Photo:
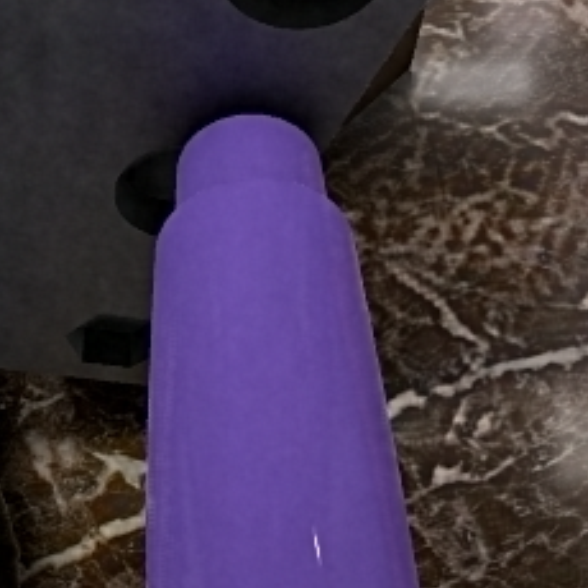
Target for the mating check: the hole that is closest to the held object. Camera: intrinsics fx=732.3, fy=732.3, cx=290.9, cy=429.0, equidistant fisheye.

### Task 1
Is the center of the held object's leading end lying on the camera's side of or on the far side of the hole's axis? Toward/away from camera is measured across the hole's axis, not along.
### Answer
camera's side

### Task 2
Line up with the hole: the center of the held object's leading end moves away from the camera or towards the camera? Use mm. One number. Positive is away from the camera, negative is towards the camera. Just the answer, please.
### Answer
10.3

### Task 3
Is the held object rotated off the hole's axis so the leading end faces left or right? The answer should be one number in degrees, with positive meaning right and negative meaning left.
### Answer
1.2

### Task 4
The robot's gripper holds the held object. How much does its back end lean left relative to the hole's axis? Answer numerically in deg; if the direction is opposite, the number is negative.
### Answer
1.2

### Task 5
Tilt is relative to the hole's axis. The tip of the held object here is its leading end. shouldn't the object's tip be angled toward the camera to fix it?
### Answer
yes

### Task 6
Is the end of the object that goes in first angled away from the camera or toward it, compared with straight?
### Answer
away

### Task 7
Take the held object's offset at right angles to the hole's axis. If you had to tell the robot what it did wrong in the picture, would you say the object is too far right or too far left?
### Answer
I'd say it's too far right.

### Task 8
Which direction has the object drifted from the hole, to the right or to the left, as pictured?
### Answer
It has drifted to the right.
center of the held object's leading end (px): (248, 167)
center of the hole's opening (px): (182, 195)
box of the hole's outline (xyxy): [114, 145, 250, 239]
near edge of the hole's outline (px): (177, 145)
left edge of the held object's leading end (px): (177, 171)
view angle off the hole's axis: 46.1°
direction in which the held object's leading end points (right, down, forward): [-0.08, -0.87, 0.49]
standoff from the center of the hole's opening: 4.0 mm
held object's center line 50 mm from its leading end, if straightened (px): (274, 421)
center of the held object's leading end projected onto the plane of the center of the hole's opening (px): (247, 152)
